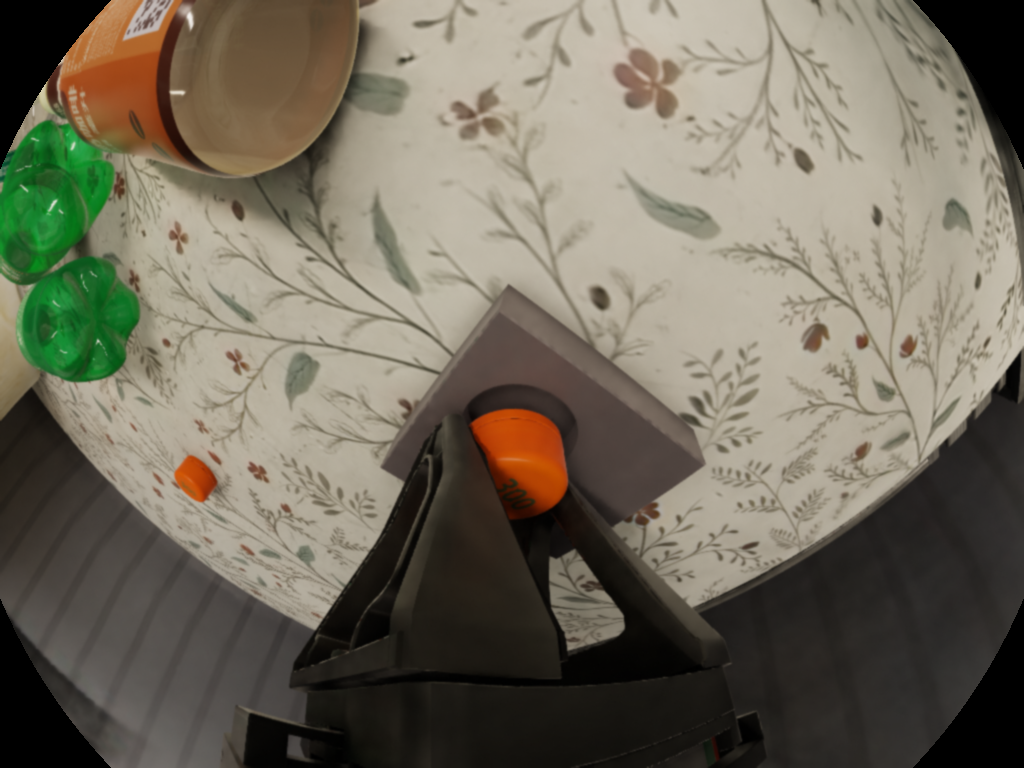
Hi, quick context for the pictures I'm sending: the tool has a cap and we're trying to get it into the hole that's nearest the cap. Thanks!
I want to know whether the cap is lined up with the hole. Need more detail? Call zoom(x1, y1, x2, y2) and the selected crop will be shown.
zoom(440, 320, 690, 570)
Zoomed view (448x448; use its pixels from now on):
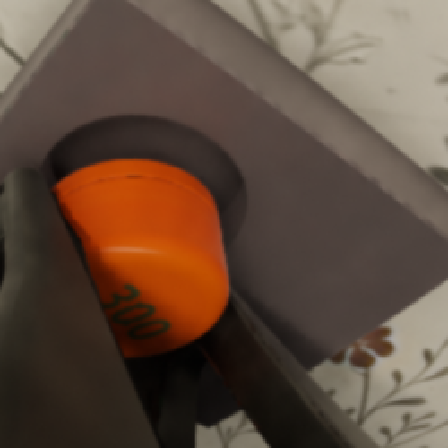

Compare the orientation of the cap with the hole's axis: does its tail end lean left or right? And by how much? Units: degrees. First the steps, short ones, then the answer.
Leading end at (127, 225)
10 mm back along its center line: (130, 272)
If it were straight, that would be at (119, 268)
The difference has a component of 11.0 px right
At about 6.42 px/mm, that's 11.0 / 6.42 = 1.7 mm
Its tail end leans asin(1.7 / 10) = 10° that way, so its leading end points left
=> 10° right

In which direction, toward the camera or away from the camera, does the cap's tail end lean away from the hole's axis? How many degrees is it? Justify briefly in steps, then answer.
Leading end at (127, 225)
10 mm back along its center line: (130, 272)
If it were straight, that would be at (119, 268)
The difference has a component of 2.5 px away from the camera
At about 4.32 px/mm, that's 2.5 / 4.32 = 0.6 mm
Its tail end leans asin(0.6 / 10) = 3° that way, so its leading end points toward the camera
=> 3° away
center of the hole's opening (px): (141, 203)
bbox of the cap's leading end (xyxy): [36, 158, 217, 280]
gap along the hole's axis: 5.0 mm
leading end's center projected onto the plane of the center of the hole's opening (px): (130, 205)
